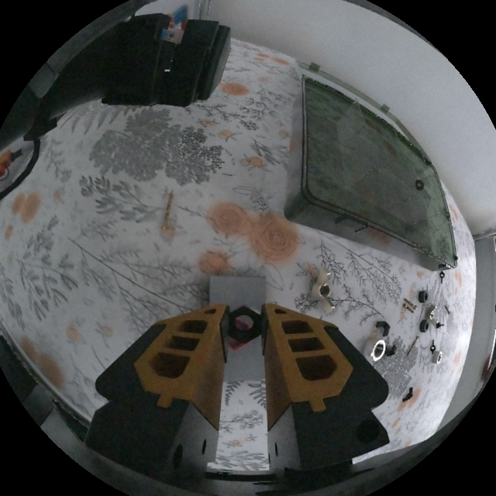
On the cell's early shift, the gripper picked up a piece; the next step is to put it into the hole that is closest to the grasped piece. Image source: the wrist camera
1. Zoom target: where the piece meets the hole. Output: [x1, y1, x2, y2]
[160, 230, 300, 370]
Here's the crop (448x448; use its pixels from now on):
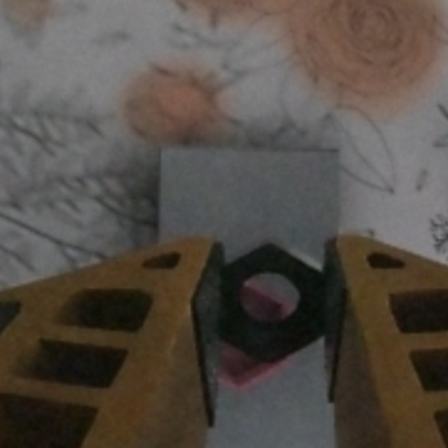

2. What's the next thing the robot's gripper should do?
Swing the piece's back end 12° to the right and 3° toward the top of the picture, pivoting on its leading end. Move the piece 15.4 mm toward the bottom of the picture. Then push it straight in.
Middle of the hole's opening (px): [239, 335]
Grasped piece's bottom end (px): [270, 292]
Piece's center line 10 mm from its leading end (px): [268, 305]
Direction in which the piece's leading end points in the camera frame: [0.00, 0.17, 0.98]
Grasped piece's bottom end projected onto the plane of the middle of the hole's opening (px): [242, 268]
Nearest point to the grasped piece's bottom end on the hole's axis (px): [265, 377]
